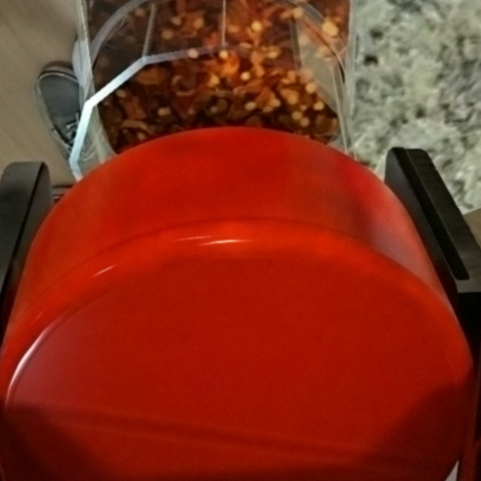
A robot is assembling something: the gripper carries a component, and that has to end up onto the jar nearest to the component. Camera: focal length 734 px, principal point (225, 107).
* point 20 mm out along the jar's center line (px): (211, 253)
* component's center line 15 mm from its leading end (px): (232, 388)
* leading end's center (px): (226, 304)
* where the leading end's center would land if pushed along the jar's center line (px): (227, 169)
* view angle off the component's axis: 41°
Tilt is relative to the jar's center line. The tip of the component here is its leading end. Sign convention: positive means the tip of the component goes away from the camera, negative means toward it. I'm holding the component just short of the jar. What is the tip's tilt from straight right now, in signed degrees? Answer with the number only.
8
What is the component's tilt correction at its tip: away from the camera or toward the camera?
The tip needs 8° toward the camera.
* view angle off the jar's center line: 39°
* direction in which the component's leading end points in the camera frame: [-0.05, -0.44, 0.90]
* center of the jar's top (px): (214, 169)
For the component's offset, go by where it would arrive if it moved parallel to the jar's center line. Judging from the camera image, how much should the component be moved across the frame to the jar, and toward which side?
2 mm toward the left
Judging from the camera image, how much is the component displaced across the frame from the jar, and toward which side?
2 mm toward the right
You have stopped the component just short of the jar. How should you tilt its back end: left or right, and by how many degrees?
Left, 3°
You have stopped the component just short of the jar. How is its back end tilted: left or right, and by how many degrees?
Right, 3°
